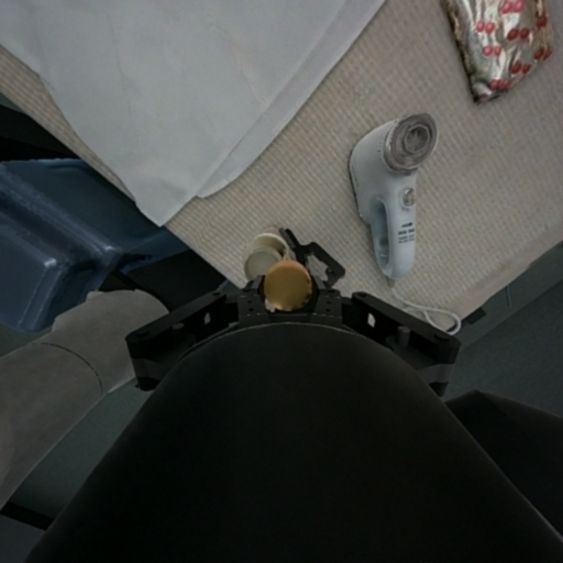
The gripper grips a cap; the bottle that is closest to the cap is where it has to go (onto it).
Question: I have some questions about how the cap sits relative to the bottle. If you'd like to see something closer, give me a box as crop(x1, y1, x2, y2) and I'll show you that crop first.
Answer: crop(210, 190, 360, 340)
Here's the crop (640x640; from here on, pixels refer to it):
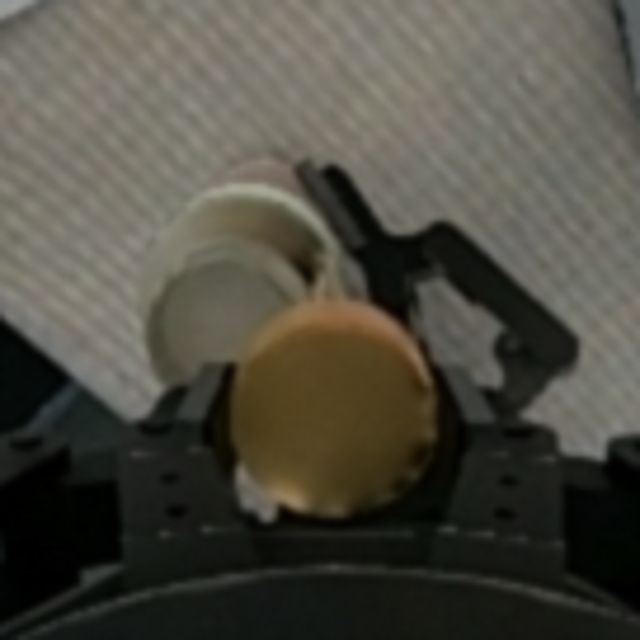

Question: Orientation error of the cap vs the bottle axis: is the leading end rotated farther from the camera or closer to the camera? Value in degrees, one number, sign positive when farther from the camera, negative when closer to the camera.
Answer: +1

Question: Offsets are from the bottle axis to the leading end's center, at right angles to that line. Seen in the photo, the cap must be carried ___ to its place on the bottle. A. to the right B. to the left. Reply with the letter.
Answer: B

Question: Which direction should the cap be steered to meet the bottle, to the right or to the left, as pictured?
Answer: It should be steered to the left.

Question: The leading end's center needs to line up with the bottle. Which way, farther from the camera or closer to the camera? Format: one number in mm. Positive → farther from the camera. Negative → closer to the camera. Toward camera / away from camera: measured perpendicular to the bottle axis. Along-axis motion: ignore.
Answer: -5.4

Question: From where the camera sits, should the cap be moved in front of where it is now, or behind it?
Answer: in front

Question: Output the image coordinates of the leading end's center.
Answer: [332, 393]

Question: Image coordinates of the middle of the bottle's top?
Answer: [224, 341]

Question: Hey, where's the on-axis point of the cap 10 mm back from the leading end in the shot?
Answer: [333, 409]

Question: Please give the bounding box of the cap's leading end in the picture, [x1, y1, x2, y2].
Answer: [236, 298, 428, 481]

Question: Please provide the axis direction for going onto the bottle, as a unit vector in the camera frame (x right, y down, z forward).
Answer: [0.02, -0.32, 0.95]

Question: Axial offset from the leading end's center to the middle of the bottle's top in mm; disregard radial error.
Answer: Can't tell exactly from this far: roughly 0 to 17 mm. A closer look would help.

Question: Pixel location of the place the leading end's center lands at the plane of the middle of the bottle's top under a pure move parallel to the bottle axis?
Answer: [332, 384]

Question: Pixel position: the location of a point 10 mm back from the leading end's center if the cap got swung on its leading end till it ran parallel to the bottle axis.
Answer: [332, 409]
